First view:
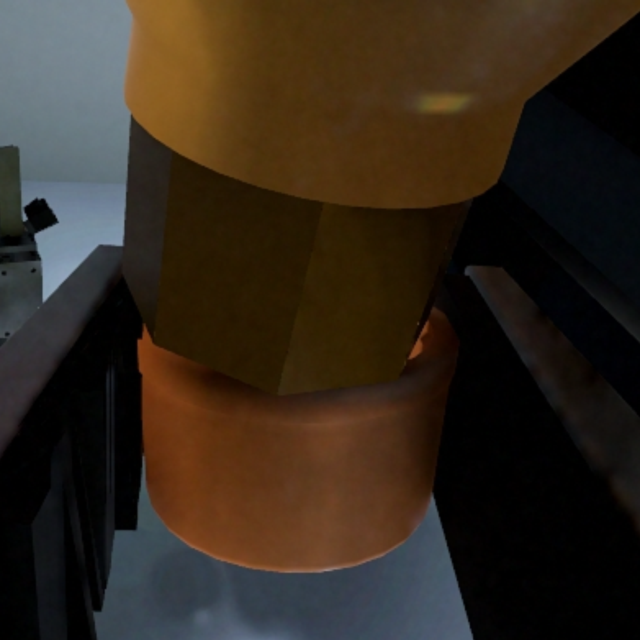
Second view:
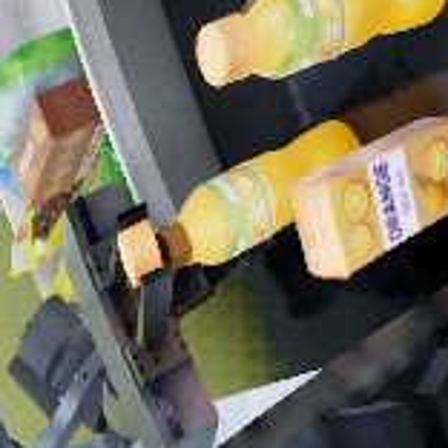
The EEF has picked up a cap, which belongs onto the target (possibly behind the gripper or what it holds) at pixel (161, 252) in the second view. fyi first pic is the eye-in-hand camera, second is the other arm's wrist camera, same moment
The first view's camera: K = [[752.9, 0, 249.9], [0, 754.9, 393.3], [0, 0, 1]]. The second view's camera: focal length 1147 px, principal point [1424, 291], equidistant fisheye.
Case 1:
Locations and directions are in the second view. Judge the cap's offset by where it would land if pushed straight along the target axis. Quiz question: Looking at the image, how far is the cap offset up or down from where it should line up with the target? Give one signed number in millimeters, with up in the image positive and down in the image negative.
+4.8 mm

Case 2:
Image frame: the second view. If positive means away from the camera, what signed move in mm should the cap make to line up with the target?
+5.9 mm

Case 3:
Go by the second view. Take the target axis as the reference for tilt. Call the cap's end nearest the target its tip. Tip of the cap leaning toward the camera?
Yes

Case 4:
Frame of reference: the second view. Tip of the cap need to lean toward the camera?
No

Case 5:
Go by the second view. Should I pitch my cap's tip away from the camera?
Yes.
